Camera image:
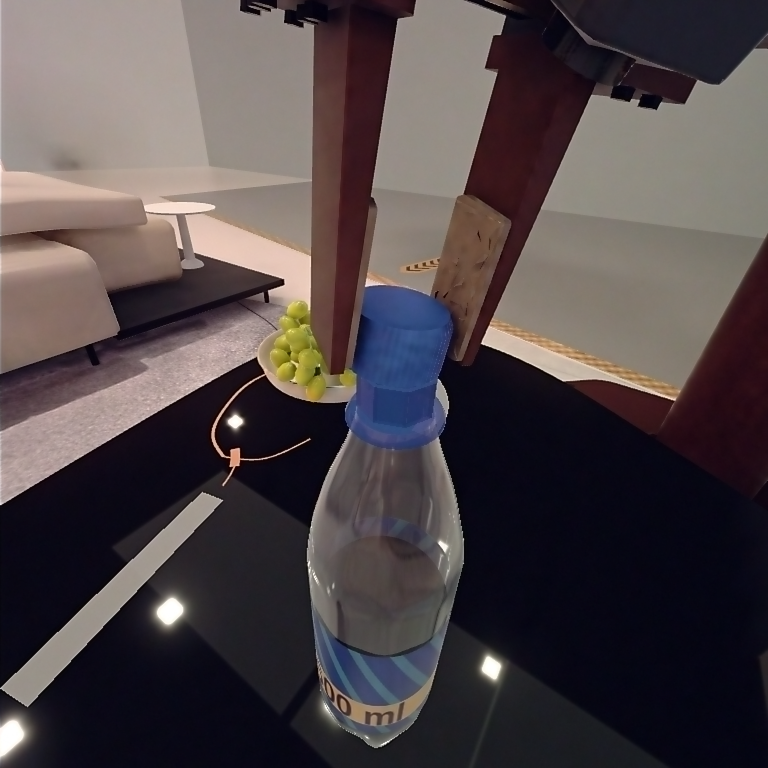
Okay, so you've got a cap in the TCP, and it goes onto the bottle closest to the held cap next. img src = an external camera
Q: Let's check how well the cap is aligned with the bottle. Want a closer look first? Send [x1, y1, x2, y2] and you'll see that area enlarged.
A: [290, 260, 500, 470]
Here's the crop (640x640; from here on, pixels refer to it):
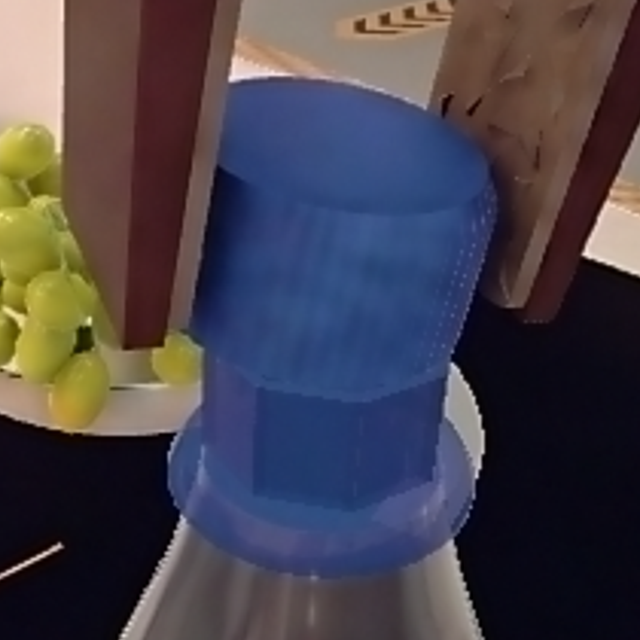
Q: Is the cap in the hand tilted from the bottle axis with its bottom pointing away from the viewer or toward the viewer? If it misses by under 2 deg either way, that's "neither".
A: away
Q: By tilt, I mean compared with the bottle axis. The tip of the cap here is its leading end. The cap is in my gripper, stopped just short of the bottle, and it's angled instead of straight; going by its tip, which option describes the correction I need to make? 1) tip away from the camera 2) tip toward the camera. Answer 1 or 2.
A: 2
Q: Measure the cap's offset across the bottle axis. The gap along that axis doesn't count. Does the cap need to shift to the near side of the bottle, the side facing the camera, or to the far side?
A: near
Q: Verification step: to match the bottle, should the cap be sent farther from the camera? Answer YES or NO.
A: NO
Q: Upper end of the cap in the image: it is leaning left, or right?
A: right
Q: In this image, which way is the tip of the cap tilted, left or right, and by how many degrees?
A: Left, 7 degrees
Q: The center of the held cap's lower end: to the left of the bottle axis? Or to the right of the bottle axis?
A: left
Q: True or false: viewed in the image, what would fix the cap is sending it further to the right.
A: True
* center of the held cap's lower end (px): (306, 292)
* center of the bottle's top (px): (332, 331)
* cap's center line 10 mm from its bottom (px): (325, 199)
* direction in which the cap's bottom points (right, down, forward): [-0.17, 0.80, 0.58]
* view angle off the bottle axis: 60 deg
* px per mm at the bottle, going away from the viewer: 5.2
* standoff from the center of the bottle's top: 0.4 cm
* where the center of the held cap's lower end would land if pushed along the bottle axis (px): (303, 324)
